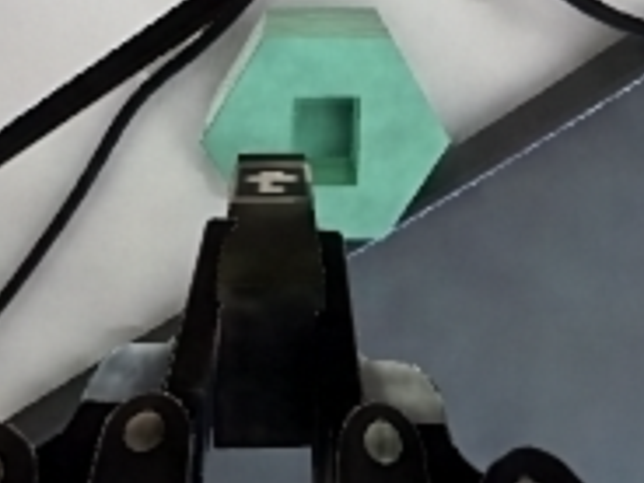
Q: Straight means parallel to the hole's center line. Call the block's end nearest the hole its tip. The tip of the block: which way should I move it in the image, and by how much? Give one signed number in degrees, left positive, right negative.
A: -2°
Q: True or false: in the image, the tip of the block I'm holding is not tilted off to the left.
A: False
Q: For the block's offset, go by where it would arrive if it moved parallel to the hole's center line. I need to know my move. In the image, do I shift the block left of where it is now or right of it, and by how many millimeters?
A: Right of it, 18 mm
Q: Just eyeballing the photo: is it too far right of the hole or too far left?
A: It's too far left.
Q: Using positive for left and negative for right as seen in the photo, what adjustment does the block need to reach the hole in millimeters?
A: -18 mm
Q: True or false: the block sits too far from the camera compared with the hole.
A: False
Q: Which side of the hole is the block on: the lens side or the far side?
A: the lens side
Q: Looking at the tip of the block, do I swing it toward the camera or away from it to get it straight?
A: Toward
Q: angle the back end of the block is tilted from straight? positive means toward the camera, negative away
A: +6°
